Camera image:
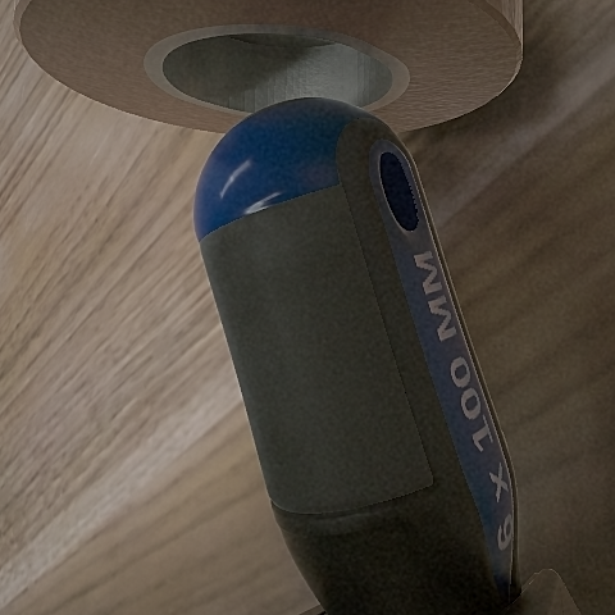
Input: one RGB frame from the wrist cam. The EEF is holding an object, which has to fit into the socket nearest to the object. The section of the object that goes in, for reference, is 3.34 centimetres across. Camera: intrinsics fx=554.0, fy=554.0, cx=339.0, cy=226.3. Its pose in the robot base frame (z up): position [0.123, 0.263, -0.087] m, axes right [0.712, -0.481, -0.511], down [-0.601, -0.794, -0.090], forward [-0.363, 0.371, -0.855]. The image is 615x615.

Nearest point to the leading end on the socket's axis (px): (278, 115)
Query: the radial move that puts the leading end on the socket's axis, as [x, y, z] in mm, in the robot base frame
[-0.4, 0.3, -0.2]
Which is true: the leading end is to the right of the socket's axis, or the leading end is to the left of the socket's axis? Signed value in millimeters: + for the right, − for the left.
0.2
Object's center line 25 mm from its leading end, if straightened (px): (275, 279)
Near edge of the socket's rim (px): (281, 33)
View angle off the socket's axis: 70°
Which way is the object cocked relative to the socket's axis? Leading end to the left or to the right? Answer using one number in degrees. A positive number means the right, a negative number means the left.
-18
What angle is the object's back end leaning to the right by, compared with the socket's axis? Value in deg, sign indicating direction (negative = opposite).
18
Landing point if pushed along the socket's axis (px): (281, 81)
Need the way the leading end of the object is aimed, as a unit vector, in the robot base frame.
[0.32, 0.94, 0.14]
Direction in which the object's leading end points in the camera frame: [-0.29, -0.95, 0.11]
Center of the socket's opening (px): (279, 82)
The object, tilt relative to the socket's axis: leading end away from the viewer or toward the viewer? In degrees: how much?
4° away
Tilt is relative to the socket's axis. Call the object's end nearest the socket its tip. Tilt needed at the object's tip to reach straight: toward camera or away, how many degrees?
Toward, 4°
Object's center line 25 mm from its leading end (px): (328, 271)
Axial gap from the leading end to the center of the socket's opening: 5.1 mm
